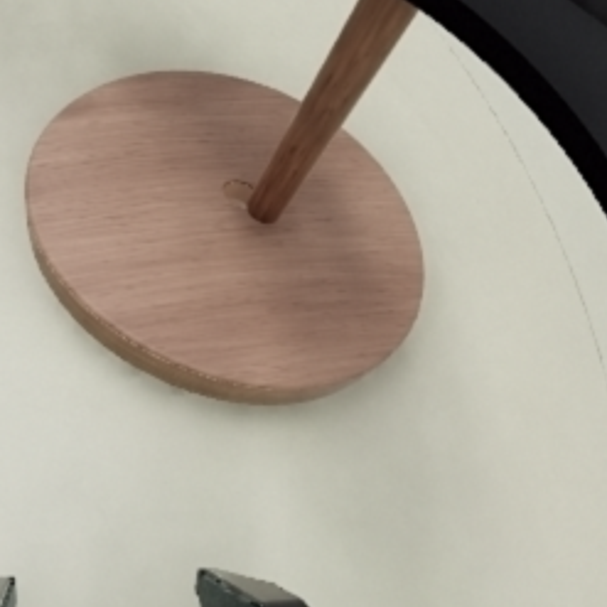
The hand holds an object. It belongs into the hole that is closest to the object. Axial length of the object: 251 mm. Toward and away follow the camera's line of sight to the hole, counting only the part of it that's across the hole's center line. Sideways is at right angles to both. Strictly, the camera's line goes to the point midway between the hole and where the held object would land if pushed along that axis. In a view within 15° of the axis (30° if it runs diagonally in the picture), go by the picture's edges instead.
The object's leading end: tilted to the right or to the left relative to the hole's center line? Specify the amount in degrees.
Left, 3°

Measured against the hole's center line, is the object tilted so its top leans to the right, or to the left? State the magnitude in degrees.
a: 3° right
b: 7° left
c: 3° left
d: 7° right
a

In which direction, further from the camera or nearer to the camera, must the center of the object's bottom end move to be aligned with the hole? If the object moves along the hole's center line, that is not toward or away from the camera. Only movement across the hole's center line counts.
Further

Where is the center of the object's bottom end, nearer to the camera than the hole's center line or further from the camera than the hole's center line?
Nearer

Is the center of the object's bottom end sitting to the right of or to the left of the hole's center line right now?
Right

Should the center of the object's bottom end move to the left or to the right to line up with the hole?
Left

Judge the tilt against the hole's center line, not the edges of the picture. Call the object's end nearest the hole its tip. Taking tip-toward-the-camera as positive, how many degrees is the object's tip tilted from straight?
-4 degrees

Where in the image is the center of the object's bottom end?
(262, 210)

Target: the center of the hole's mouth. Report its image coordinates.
(241, 193)

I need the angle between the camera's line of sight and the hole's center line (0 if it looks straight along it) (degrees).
45°

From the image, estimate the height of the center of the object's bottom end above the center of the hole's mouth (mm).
1 mm

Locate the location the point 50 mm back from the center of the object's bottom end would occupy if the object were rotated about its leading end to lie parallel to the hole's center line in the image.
(314, 104)

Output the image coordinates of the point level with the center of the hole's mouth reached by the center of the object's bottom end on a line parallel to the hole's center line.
(261, 213)
